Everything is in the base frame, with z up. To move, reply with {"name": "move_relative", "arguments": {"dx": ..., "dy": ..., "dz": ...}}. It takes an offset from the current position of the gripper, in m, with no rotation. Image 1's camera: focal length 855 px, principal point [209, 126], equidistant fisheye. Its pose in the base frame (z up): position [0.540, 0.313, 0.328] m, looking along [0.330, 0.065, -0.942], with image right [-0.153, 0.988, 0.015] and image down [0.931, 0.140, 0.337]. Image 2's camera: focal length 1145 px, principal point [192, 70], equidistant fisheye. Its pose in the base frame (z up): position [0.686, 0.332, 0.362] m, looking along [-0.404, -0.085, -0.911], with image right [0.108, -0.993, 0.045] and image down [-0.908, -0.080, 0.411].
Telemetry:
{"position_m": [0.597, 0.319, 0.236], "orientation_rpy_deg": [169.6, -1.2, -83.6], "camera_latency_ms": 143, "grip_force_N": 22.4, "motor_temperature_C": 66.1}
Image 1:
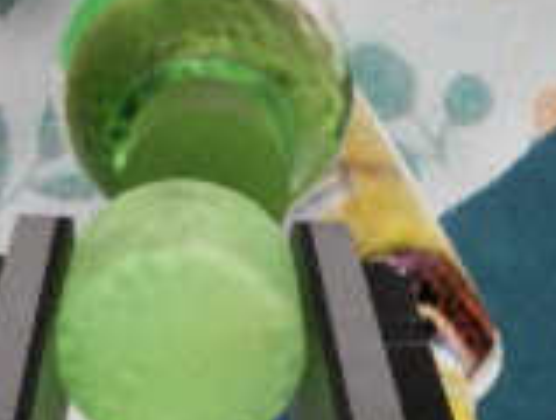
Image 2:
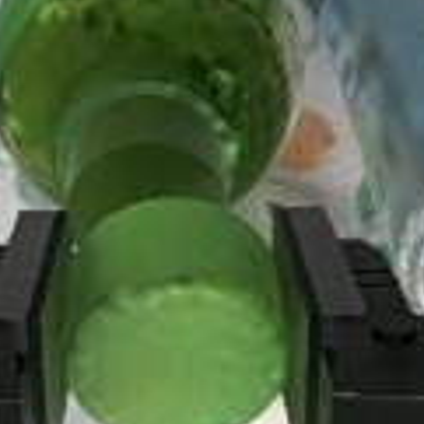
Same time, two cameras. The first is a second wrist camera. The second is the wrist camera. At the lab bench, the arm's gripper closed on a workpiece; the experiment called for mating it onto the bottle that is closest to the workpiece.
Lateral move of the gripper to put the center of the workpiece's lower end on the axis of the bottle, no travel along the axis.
{"name": "move_relative", "arguments": {"dx": -0.003, "dy": 0.003, "dz": 0.000}}
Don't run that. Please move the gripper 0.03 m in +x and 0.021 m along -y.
{"name": "move_relative", "arguments": {"dx": 0.030, "dy": -0.021, "dz": 0.000}}
